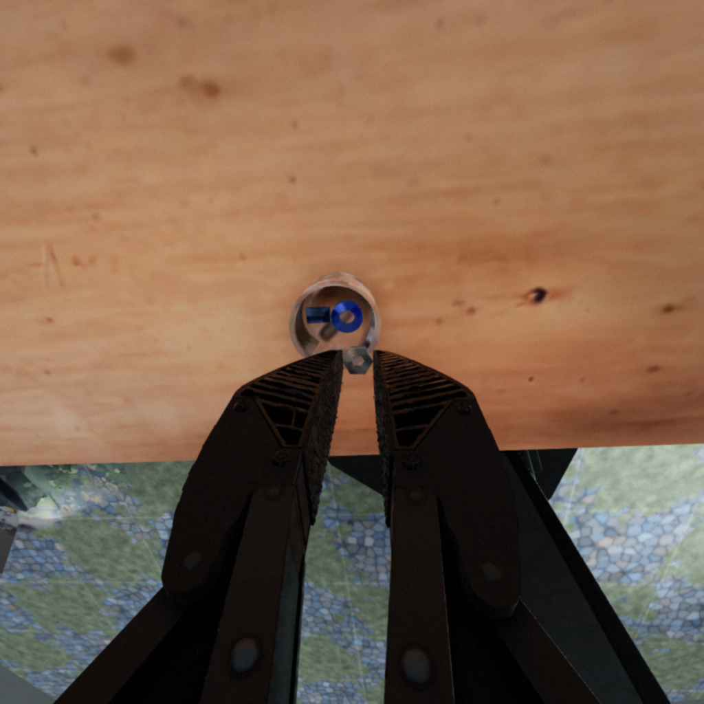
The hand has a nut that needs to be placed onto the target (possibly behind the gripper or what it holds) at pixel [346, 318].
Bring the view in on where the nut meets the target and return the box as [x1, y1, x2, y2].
[300, 250, 420, 370]
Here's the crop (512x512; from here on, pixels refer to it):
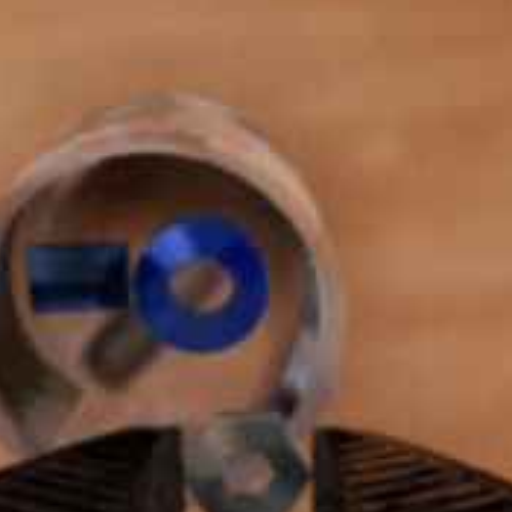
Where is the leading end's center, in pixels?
(248, 465)
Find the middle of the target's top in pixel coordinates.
(199, 290)
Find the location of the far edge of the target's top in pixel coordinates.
(189, 353)
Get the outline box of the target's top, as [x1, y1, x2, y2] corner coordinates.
[132, 224, 266, 353]
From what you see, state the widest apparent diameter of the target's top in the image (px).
135
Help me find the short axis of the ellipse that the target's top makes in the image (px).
129
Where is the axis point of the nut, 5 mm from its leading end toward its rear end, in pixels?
(246, 476)
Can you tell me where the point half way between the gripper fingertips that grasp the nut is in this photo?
(247, 467)
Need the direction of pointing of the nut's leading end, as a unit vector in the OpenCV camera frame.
[0.05, -0.20, 0.98]
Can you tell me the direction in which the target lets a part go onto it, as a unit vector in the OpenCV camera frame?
[0.06, -0.40, 0.91]
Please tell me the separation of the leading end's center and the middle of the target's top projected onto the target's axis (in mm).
24.9
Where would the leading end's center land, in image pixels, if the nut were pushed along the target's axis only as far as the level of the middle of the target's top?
(256, 377)
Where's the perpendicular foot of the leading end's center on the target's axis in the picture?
(181, 365)
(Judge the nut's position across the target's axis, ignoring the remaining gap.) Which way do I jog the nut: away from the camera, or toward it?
toward
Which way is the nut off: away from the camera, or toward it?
away
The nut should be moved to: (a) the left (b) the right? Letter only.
a
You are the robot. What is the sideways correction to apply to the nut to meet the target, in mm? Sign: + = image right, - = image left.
-8.4 mm
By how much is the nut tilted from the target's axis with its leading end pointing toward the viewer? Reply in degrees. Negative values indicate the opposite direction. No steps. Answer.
-12
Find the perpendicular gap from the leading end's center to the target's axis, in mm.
12.9
